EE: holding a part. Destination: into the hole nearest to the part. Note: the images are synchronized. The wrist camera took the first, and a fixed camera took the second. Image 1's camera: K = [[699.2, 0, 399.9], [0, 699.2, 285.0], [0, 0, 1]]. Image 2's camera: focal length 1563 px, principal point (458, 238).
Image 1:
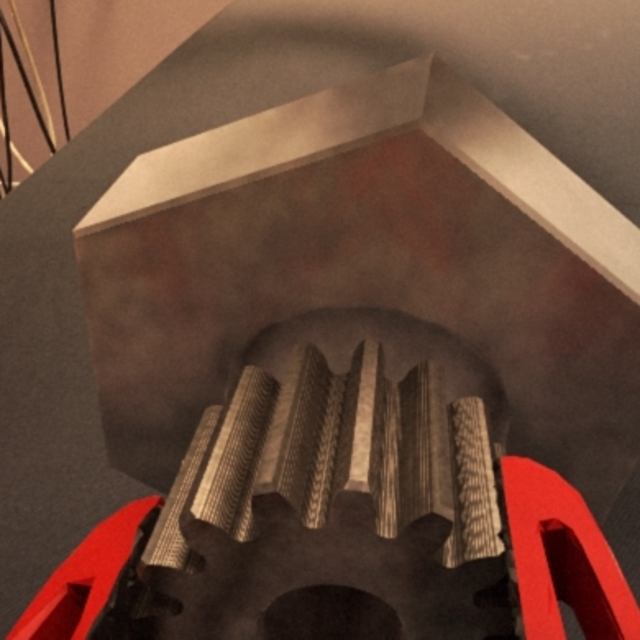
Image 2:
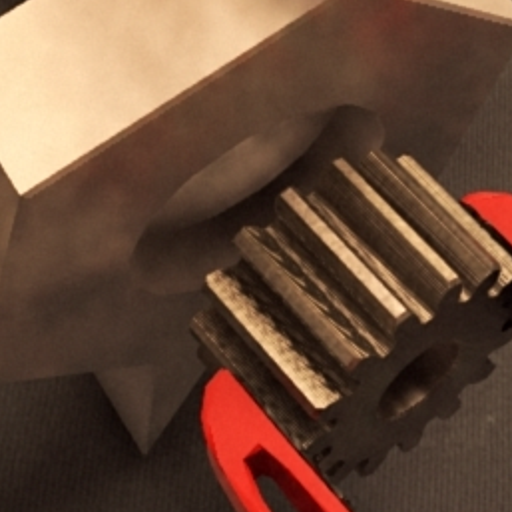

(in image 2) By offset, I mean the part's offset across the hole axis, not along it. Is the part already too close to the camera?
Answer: Yes

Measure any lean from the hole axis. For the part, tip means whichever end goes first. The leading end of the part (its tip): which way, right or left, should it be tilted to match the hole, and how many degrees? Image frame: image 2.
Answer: Right, 8°

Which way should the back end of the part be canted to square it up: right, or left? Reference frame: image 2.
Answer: It should be canted left.

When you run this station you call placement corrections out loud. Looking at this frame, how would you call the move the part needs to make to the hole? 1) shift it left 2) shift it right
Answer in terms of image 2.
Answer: 1

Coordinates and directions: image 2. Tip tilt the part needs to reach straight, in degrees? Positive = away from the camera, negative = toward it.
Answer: -7°

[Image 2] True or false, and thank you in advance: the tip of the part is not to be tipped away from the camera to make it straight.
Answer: True

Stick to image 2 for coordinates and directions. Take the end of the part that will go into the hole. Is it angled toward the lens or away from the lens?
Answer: Away from the lens
